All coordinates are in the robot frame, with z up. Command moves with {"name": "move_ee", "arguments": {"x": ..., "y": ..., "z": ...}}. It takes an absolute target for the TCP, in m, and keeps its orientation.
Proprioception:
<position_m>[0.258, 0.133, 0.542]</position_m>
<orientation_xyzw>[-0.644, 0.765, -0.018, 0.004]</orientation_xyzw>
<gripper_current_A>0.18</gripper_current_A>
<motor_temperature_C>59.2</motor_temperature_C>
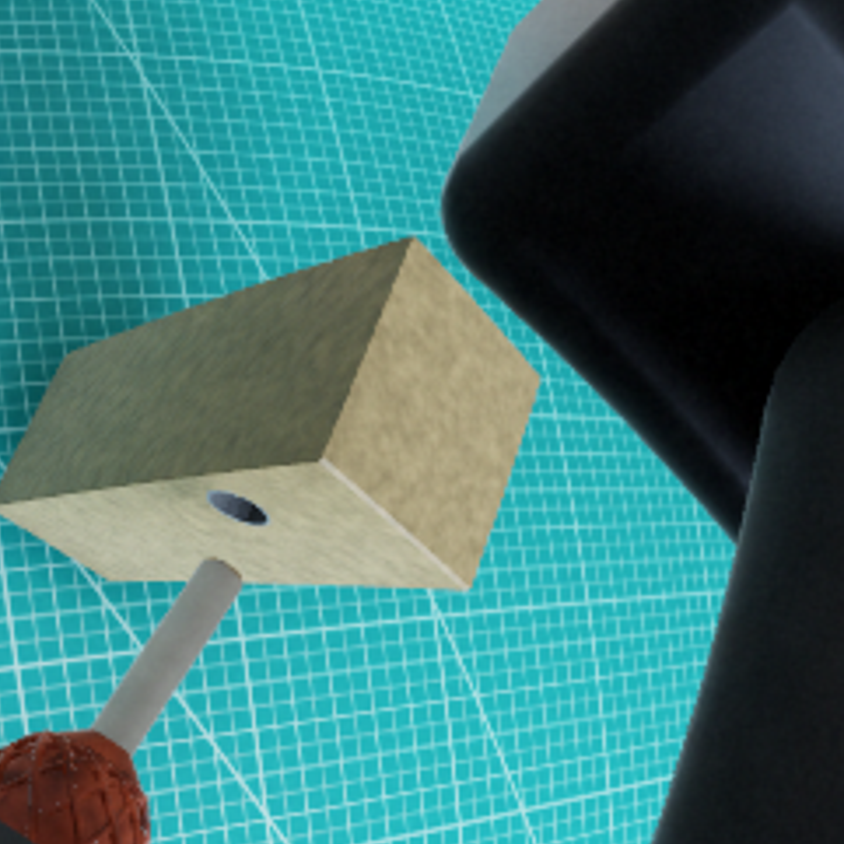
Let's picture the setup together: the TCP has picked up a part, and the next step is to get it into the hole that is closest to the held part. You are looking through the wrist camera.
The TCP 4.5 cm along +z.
{"name": "move_ee", "arguments": {"x": 0.258, "y": 0.133, "z": 0.587}}
